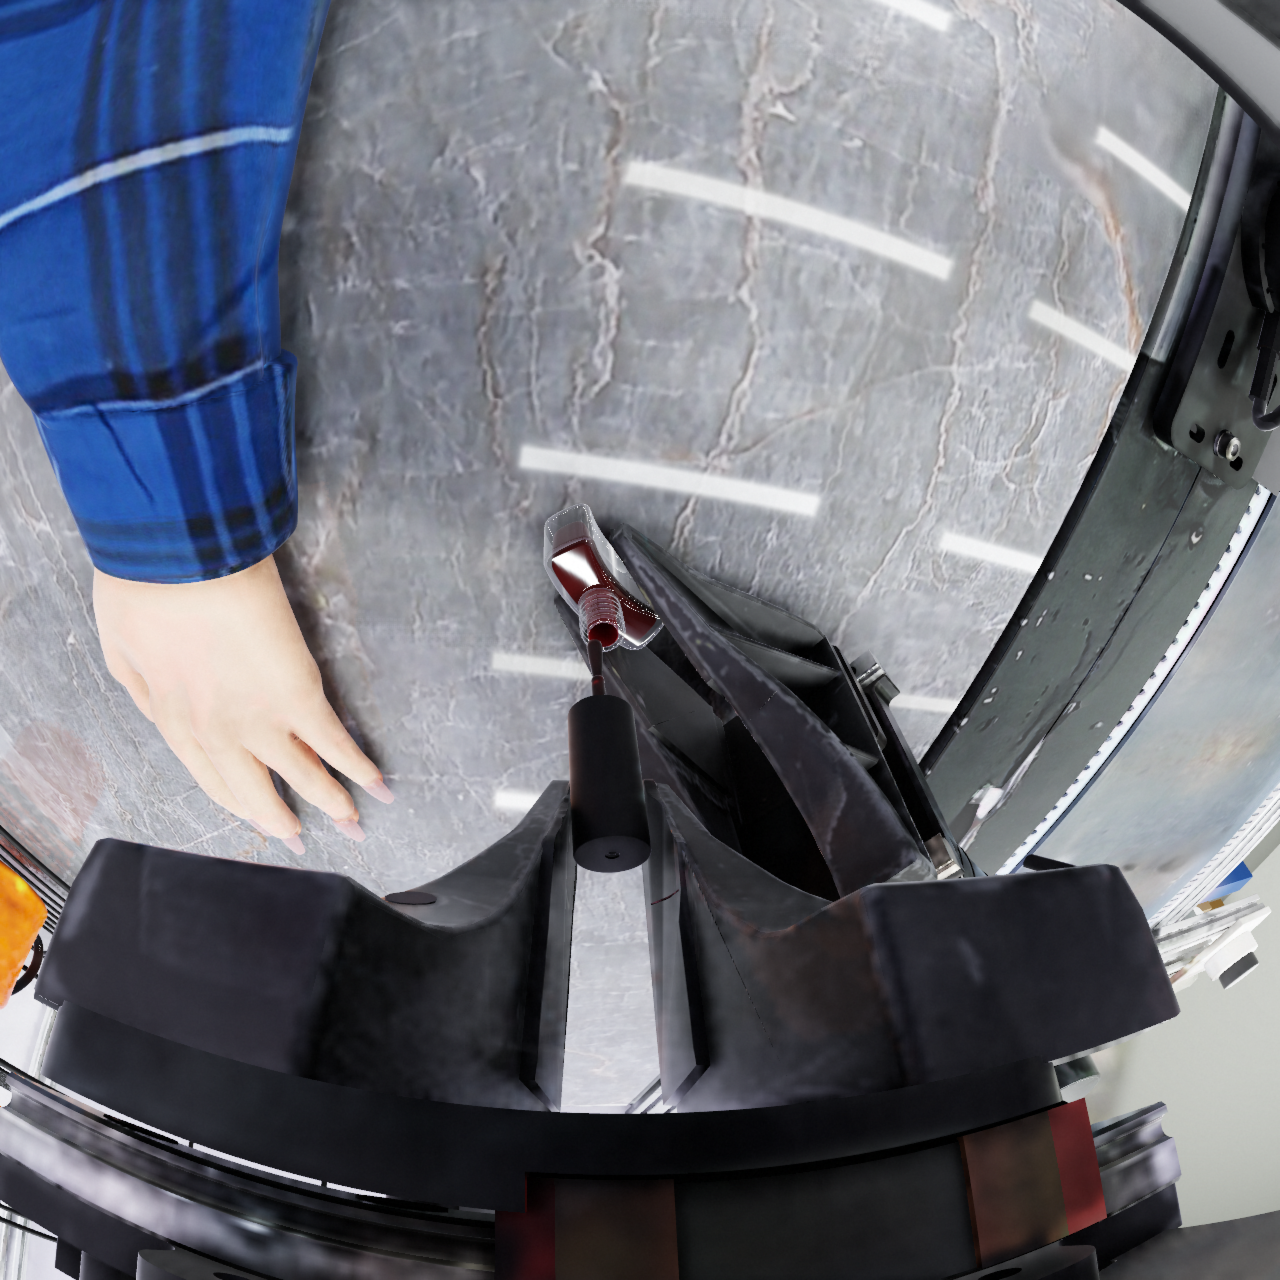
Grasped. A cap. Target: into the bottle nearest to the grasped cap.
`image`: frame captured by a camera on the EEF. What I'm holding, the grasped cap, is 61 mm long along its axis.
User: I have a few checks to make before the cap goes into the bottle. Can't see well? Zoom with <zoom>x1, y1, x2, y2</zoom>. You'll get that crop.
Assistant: <zoom>520, 580, 680, 740</zoom>
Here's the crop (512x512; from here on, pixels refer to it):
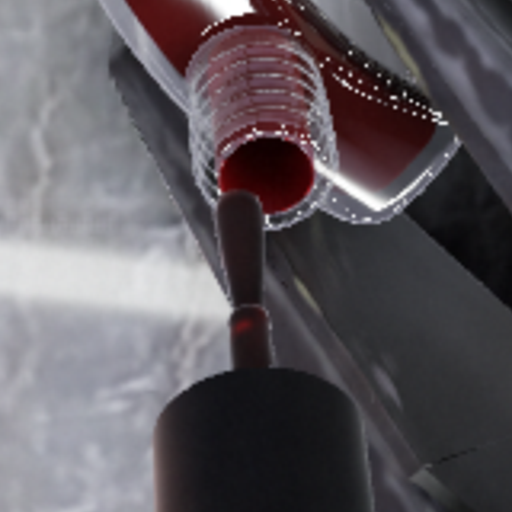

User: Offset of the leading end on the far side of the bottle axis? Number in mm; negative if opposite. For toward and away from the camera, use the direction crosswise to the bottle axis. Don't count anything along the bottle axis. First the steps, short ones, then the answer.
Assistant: Leading end at [237, 202], bottle at [266, 176]
Gap along the axis ≈ 3.2 mm
Pushed straight in, it lands at [236, 178]
Its miss has a component of 0.2 px farther from the camera
Scale that way ≈ 10.09 px/mm
Offset = 0.2 / 10.09 = 0.0 mm
Answer: 0.0

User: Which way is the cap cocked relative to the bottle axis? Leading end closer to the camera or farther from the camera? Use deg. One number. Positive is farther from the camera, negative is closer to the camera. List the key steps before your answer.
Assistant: Leading end at [237, 202]
30 mm back along its center line: [260, 492]
If it were straight, that would be at [254, 462]
The difference has a component of 31.7 px farther from the camera
At about 10.49 px/mm, that's 31.7 / 10.49 = 3.0 mm
Its back end leans asin(3.0 / 30) = 6° that way, so its leading end points closer to the camera
Answer: -6

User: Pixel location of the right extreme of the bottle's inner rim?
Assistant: [312, 173]

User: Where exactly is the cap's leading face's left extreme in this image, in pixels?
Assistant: [213, 204]

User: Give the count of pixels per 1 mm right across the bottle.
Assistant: 12.4

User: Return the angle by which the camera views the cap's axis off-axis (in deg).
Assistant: 42 degrees
